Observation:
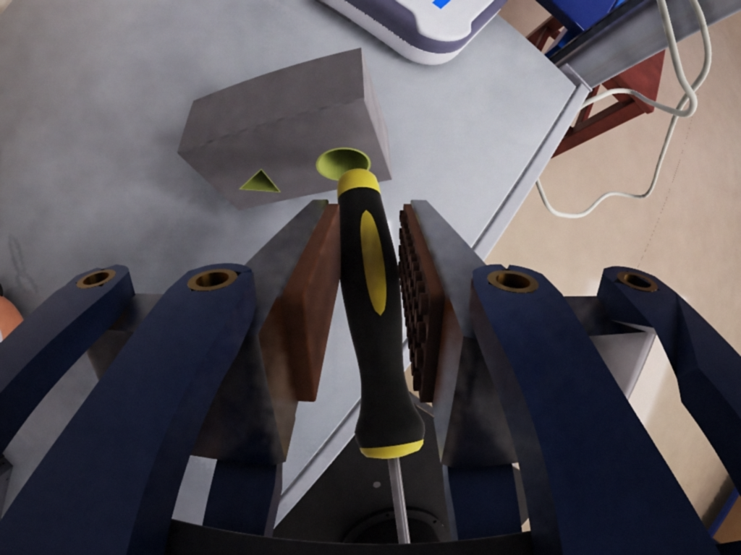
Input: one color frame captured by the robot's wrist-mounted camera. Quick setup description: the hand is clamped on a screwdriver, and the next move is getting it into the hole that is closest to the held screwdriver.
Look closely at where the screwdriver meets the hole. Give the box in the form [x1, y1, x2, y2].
[240, 60, 510, 330]
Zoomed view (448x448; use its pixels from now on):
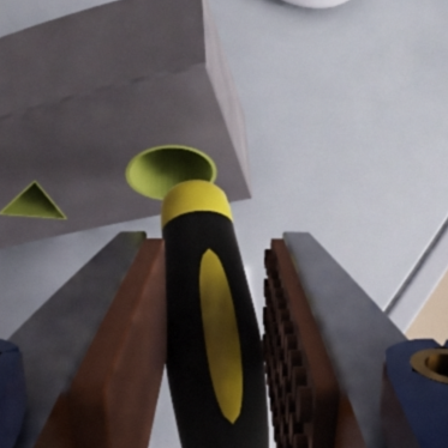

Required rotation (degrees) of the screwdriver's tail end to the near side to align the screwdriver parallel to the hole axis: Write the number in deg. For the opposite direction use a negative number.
-1

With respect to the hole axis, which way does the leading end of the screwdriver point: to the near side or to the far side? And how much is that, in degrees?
far side, 1 deg

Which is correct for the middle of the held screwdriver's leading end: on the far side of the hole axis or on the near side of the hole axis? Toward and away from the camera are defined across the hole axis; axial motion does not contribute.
near side
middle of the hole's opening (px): [171, 174]
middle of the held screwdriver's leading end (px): [192, 192]
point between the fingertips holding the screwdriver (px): [214, 300]
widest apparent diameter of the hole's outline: 83 px
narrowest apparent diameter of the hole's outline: 50 px
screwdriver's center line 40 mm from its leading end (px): [217, 384]
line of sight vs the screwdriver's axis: 53 deg
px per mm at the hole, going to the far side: 2.9
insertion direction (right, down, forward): [-0.05, -0.94, 0.35]
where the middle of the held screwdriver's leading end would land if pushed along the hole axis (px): [191, 156]
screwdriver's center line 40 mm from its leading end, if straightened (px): [200, 386]
